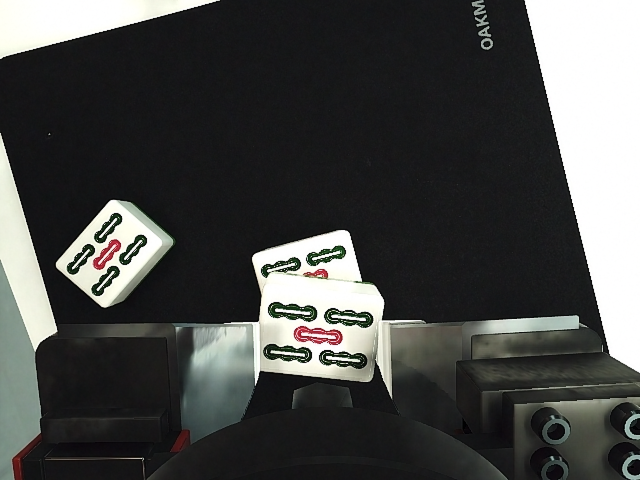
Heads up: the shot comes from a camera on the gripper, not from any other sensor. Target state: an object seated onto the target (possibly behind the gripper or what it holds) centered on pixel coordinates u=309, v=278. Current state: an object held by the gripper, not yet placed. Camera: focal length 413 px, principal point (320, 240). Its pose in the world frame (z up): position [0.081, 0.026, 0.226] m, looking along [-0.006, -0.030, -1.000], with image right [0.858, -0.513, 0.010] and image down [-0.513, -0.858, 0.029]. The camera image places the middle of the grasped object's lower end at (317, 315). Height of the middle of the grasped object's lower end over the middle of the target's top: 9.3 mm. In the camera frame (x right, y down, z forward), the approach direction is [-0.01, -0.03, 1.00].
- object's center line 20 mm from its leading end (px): (318, 333)
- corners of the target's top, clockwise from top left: (251, 253), (349, 229), (367, 303), (269, 326)
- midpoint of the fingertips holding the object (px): (316, 334)
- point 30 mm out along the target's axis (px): (308, 288)
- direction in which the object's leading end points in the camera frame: [-0.02, -0.15, 0.99]
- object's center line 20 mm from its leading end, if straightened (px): (318, 327)
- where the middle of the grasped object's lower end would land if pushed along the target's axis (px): (317, 310)
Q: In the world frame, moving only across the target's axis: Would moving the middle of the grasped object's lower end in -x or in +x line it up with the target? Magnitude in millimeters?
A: +x, 4.1 mm
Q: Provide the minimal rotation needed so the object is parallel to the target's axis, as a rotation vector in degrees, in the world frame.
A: [-6, 3, 0]
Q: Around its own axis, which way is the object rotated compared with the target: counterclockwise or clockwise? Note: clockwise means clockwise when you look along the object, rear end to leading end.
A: clockwise
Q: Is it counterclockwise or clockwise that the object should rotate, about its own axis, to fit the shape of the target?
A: counterclockwise
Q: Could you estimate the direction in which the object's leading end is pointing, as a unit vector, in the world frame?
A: [0.05, 0.11, -0.99]
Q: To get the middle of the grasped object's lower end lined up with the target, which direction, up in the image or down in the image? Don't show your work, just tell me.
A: up
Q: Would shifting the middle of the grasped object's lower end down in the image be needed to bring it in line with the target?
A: no
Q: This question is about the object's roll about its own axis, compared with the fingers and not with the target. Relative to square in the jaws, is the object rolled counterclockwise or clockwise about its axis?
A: clockwise
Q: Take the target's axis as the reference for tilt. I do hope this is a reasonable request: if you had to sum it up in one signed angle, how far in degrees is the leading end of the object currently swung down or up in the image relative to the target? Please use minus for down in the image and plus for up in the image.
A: +7°
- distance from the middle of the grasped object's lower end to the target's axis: 14.5 mm
